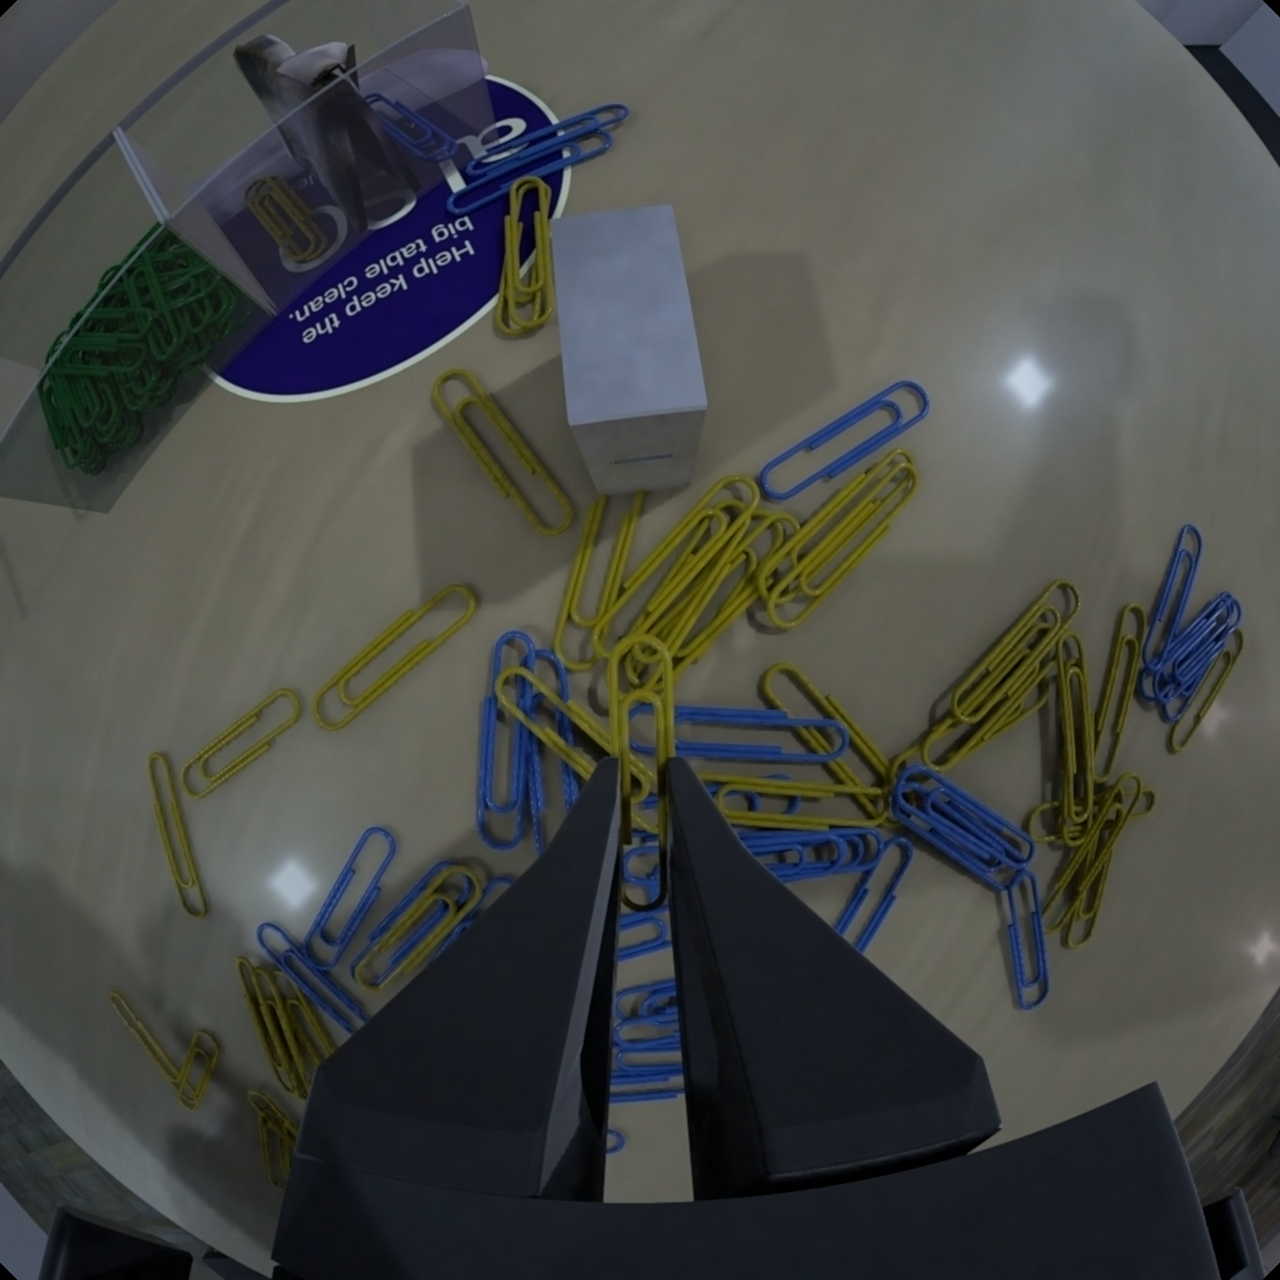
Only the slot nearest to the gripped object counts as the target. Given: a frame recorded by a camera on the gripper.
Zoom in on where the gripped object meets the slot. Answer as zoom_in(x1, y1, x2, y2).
zoom_in(440, 310, 1040, 910)
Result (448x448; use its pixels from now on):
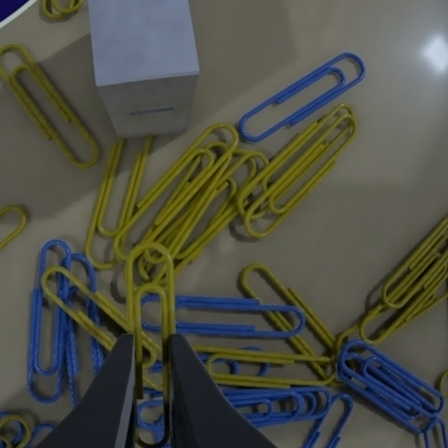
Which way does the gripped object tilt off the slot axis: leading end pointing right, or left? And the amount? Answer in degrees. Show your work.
Leading end at [148, 241]
30 mm back along its center line: [152, 370]
If it were straight, that would be at [163, 369]
The difference has a component of 11.2 px left
At about 4.29 px/mm, that's 11.2 / 4.29 = 2.6 mm
Its rear end leans asin(2.6 / 30) = 5° that way, so its leading end points right
Answer: 5° right
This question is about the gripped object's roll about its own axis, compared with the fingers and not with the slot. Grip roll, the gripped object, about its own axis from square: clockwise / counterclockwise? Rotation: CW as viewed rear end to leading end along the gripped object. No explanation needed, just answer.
counterclockwise
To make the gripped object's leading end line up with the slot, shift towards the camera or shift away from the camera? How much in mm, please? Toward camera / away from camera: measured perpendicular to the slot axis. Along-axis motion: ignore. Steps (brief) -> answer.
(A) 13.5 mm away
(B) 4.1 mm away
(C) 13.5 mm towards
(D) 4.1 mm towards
Leading end at [148, 241], slot at [150, 111]
Gap along the axis ≈ 31.5 mm
Pushed straight in, it lands at [132, 108]
Its miss has a component of 4.9 px towards the camera
Scale that way ≈ 1.2 px/mm
Offset = 4.9 / 1.2 = 4.1 mm
Answer: B
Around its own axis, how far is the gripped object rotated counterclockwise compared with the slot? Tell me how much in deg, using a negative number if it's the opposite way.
3
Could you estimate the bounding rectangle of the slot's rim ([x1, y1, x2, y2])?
[126, 107, 174, 115]
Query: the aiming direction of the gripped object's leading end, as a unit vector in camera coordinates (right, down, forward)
[-0.03, -1.00, 0.01]
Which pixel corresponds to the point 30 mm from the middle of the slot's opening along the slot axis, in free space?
[165, 233]
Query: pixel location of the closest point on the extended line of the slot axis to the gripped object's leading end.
[166, 239]
